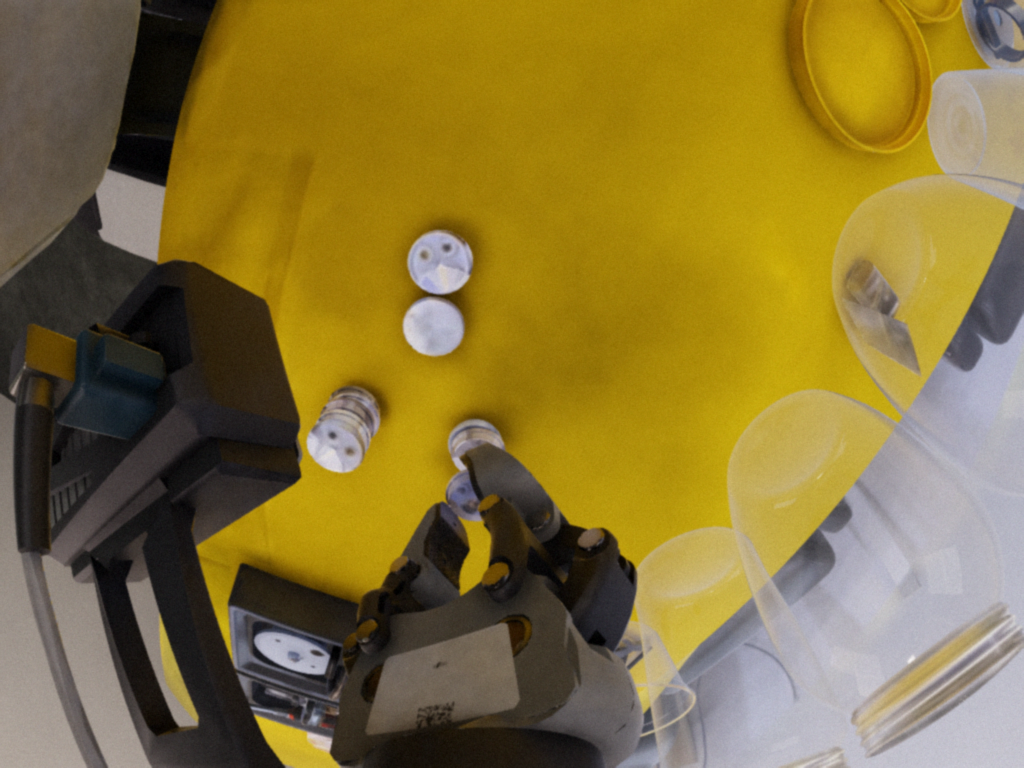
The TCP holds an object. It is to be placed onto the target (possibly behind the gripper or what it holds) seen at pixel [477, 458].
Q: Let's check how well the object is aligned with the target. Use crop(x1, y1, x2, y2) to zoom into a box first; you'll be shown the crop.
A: crop(420, 420, 560, 560)
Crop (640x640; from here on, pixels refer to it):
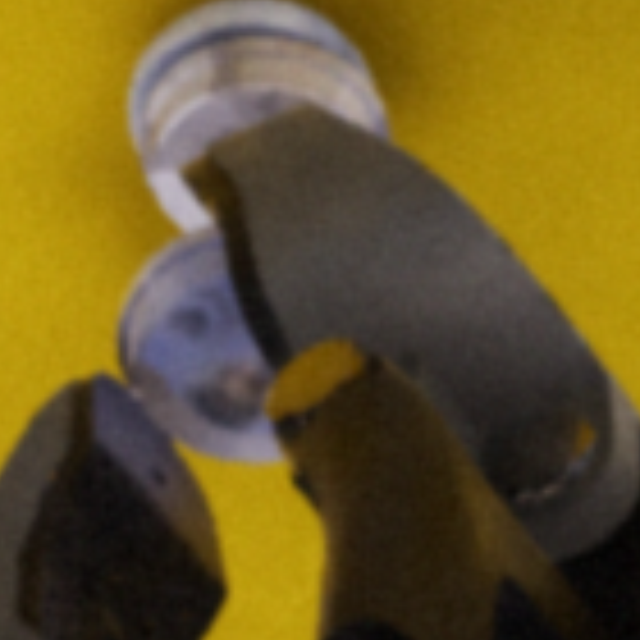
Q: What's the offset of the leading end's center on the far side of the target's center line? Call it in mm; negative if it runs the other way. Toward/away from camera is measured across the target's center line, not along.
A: 1.7
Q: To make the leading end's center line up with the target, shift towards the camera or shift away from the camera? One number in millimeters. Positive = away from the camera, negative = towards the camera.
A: -1.7
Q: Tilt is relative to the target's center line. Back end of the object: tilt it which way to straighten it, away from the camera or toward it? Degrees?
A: Away from the camera, 5°
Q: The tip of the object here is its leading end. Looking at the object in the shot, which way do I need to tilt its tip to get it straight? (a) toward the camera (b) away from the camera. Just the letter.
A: a
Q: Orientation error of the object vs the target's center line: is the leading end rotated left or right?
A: Left
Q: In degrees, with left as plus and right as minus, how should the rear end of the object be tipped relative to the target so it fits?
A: +3°
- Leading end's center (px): (255, 327)
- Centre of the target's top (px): (263, 174)
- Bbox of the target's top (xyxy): [150, 81, 378, 260]
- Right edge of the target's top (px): (378, 179)
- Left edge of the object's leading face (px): (117, 324)
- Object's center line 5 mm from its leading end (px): (257, 359)
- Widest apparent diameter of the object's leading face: 274 px
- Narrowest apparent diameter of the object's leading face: 216 px
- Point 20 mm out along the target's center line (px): (257, 304)
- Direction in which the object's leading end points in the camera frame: [-0.10, -0.41, 0.91]
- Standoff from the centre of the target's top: 21.3 mm
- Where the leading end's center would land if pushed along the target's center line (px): (261, 187)
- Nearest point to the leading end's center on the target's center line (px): (257, 314)
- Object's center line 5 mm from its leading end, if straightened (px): (253, 363)
